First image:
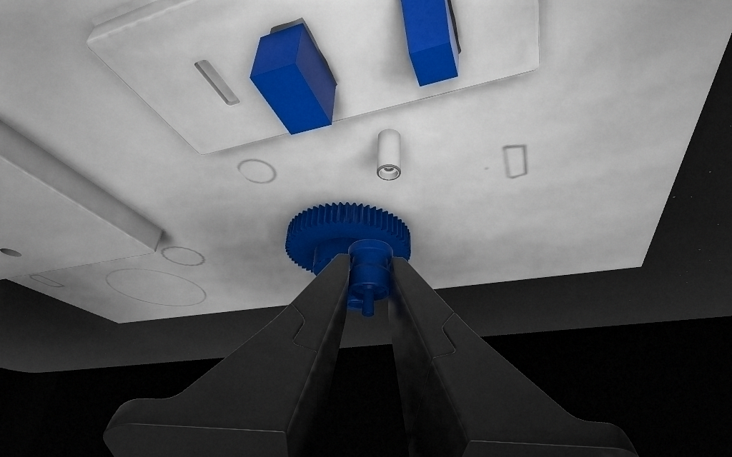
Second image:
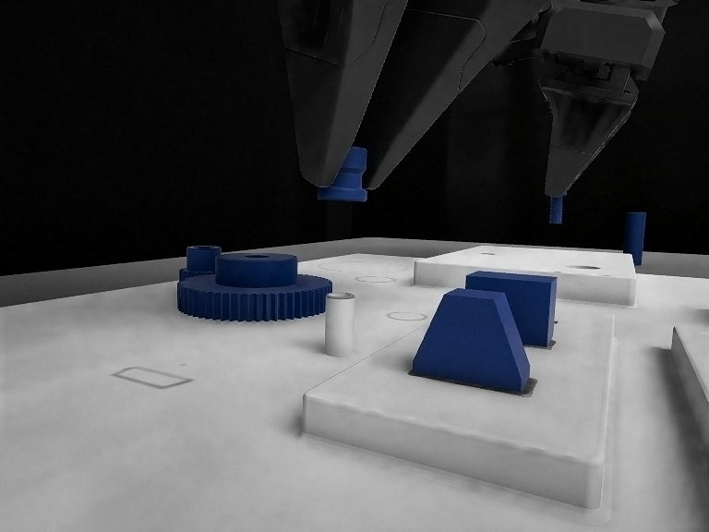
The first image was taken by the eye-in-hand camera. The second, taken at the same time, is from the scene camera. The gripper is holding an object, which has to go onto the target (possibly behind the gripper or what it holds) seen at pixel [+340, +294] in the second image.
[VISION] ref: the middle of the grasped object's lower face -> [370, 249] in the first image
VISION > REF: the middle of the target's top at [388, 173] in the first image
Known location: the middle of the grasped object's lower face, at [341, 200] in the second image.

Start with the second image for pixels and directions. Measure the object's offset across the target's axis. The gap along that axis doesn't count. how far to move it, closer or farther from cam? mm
closer, 8.5 mm

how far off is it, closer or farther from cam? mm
farther, 8.5 mm

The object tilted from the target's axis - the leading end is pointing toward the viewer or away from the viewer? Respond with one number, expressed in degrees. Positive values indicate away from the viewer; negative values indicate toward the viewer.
+0.8
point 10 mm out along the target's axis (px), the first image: [388, 197]
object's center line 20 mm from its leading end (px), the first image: [368, 307]
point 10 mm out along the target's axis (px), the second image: [341, 259]
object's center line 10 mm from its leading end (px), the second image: [343, 166]
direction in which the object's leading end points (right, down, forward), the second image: [-0.05, 0.99, 0.13]
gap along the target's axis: 26.6 mm
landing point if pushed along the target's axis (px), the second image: [339, 289]
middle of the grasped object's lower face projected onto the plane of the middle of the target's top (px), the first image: [372, 184]

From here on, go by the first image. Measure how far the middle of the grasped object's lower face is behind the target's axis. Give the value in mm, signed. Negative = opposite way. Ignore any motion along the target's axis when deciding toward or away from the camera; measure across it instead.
+6.5

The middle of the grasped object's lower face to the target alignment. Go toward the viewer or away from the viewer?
toward
